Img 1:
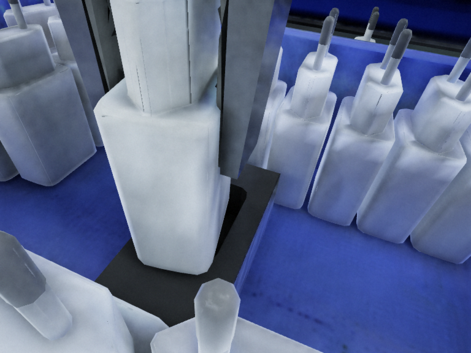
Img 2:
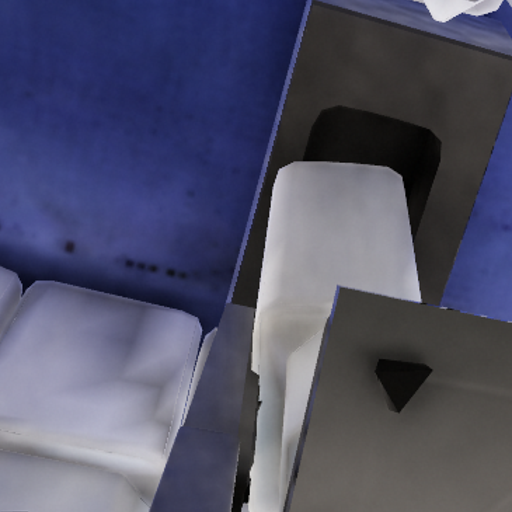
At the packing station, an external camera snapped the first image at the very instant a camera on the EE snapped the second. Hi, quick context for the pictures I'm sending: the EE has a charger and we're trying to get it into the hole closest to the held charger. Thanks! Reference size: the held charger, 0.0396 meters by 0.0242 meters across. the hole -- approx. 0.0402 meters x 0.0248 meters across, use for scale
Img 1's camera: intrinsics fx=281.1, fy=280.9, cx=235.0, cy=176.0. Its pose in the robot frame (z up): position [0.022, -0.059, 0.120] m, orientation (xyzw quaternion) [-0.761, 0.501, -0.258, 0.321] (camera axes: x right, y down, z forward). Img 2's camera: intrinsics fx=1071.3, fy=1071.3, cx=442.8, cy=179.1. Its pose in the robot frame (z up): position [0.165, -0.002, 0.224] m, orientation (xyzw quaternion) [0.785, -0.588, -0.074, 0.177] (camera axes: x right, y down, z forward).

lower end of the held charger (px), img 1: [188, 222]
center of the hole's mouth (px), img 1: [203, 212]
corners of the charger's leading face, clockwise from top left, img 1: [174, 180], [231, 190], [208, 279], [133, 264]
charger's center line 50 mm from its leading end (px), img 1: [180, 94]
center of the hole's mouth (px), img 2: [355, 213]
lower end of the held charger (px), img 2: [335, 257]
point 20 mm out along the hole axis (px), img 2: [357, 258]
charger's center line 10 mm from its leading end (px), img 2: [335, 282]
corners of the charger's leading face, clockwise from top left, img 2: [274, 156], [407, 164], [390, 349], [266, 344]
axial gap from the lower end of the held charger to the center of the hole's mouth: 3 mm
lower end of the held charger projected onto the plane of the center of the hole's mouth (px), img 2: [335, 250]
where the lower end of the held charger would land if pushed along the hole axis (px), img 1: [189, 227]

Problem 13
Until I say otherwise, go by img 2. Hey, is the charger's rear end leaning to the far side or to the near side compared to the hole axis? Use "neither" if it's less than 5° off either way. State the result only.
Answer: neither

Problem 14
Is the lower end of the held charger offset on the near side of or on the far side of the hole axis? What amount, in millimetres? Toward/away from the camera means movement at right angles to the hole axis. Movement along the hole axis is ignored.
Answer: far side, 8 mm

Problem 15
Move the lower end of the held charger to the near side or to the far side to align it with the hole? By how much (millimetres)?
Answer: near side, 8 mm

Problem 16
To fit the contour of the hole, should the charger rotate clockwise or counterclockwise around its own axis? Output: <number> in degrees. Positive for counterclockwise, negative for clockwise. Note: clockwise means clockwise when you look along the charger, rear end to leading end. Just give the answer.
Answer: -12

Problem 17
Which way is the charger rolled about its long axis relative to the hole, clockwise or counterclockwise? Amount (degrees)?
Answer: counterclockwise, 12°

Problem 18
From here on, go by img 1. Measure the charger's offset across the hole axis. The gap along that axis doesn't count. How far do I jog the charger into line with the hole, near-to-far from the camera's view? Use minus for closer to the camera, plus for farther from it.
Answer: +7 mm

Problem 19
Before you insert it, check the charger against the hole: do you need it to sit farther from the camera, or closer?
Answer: Farther
